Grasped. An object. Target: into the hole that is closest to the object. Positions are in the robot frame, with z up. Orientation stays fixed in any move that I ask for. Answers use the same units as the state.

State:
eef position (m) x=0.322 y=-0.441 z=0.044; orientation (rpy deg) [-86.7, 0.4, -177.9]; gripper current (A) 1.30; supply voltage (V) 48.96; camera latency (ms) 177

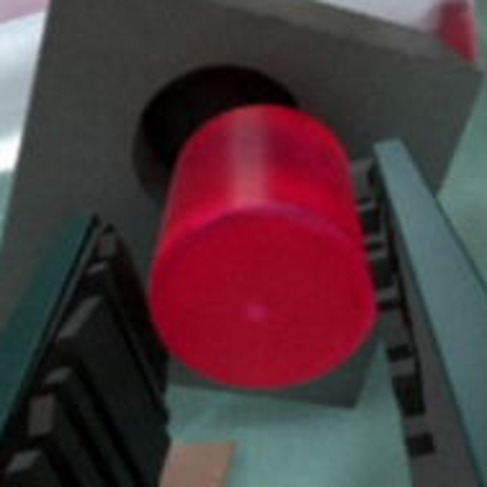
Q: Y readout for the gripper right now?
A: -0.441 m

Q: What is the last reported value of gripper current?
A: 1.30 A
